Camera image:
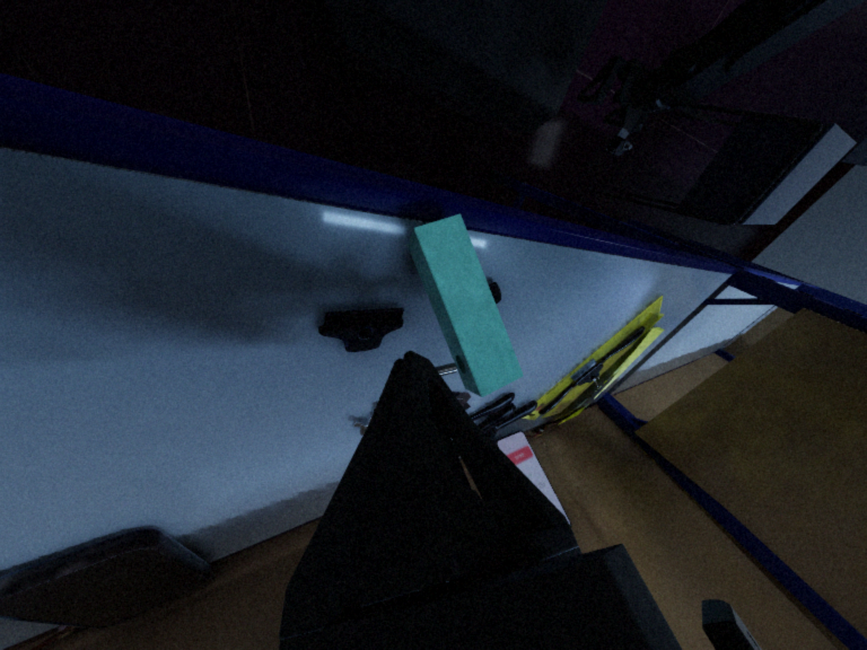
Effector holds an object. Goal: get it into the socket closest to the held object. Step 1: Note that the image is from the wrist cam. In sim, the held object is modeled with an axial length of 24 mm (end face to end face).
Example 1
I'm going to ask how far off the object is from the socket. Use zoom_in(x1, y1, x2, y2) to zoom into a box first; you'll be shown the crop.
zoom_in(410, 300, 530, 420)
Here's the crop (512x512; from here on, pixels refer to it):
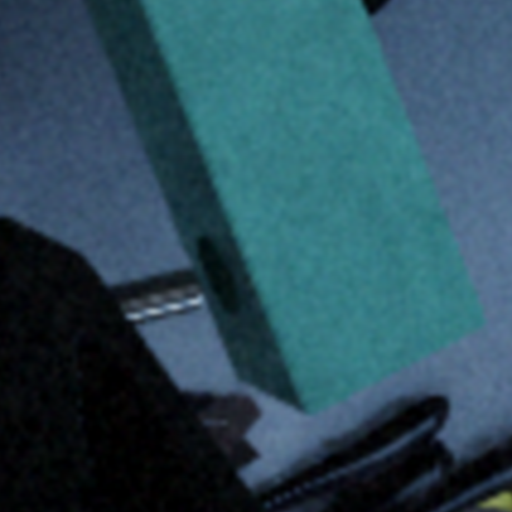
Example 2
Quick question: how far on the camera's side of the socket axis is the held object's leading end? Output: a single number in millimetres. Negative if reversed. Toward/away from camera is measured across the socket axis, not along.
2
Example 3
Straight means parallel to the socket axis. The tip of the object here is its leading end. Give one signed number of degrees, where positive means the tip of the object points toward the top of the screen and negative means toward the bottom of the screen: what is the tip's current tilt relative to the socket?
-12
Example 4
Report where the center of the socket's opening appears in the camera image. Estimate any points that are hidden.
[217, 274]
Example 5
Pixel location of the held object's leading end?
[198, 287]
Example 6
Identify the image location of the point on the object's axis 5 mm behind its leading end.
[156, 297]
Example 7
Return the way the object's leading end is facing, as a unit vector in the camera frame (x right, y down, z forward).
[0.96, -0.19, 0.19]
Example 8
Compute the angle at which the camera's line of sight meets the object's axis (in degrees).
76°
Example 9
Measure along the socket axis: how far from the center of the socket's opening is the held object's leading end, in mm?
3 mm
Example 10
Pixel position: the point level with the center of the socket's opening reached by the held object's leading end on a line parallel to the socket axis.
[223, 275]
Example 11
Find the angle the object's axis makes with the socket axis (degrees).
12°
